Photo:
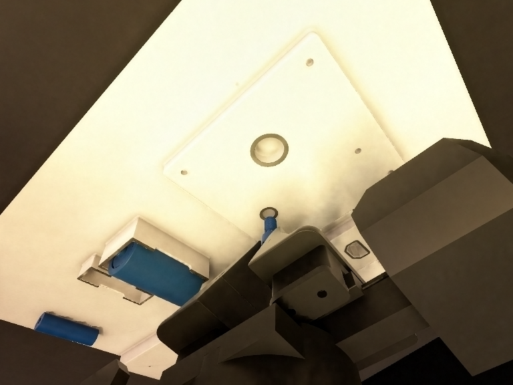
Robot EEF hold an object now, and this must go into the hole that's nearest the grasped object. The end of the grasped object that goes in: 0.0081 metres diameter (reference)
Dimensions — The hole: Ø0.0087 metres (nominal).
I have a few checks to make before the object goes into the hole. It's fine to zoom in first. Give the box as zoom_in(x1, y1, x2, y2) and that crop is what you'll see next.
zoom_in(220, 170, 320, 270)
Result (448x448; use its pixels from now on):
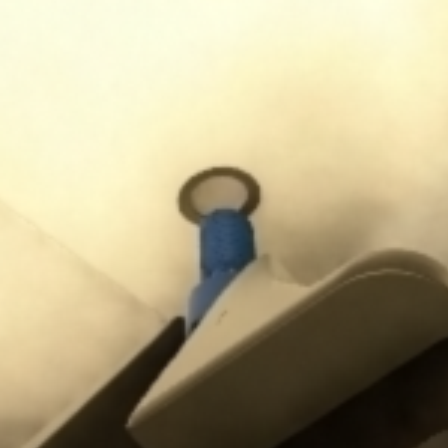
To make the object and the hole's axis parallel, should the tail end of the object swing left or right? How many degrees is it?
Right, 4 degrees
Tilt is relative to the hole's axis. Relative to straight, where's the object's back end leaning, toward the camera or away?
It's leaning toward the camera.
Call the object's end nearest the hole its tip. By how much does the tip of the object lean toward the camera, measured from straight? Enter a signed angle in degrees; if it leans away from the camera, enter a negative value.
-13°
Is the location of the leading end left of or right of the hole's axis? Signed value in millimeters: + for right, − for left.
0.2
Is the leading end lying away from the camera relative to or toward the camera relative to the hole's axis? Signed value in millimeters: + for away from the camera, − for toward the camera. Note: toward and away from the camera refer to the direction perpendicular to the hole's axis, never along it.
4.1
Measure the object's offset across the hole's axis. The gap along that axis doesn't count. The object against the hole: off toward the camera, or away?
away
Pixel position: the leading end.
(226, 230)
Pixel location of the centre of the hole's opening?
(219, 198)
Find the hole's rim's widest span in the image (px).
58 px
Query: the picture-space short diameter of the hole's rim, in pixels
42 px
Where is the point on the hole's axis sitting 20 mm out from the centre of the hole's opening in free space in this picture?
(237, 296)
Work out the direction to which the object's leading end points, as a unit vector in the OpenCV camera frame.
[0.01, -0.45, 0.89]
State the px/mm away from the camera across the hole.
4.8
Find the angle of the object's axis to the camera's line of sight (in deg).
32 degrees
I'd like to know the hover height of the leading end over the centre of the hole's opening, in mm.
2.8 mm
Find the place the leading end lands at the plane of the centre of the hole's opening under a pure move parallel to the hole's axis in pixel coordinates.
(223, 217)
